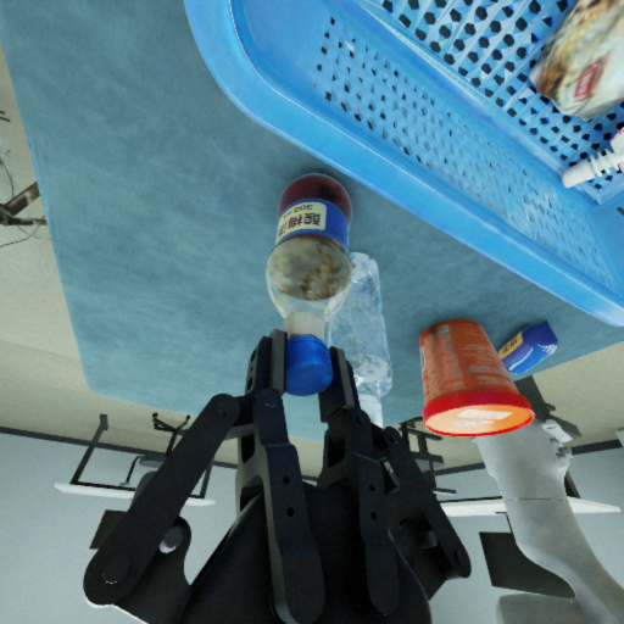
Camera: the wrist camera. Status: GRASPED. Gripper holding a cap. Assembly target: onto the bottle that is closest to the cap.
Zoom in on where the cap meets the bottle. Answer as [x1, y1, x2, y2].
[250, 280, 380, 410]
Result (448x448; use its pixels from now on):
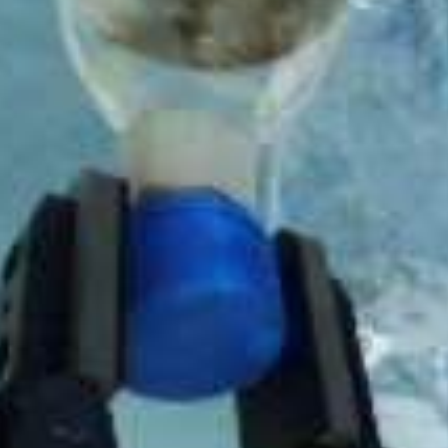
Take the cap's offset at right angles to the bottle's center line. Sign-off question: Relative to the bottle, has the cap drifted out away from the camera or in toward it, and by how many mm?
Out away from the camera, 2.1 mm
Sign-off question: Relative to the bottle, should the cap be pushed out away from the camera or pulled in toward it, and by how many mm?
In toward the camera, 2.1 mm
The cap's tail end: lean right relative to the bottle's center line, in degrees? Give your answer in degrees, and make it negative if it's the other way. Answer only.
+9
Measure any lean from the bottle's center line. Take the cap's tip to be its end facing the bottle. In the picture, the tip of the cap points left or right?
left
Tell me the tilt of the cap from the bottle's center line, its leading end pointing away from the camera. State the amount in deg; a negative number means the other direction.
+12
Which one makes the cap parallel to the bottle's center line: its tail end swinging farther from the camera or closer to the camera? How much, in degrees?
12 degrees farther
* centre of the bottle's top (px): (182, 224)
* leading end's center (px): (180, 259)
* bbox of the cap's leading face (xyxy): [87, 192, 271, 318]
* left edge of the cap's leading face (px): (87, 262)
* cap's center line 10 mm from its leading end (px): (186, 307)
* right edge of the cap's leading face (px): (271, 256)
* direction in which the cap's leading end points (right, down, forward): [-0.11, -0.64, 0.76]
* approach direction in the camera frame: [0.06, -0.78, 0.63]
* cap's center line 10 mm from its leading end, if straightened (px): (175, 314)
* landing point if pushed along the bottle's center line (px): (183, 231)
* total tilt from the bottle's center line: 15 degrees
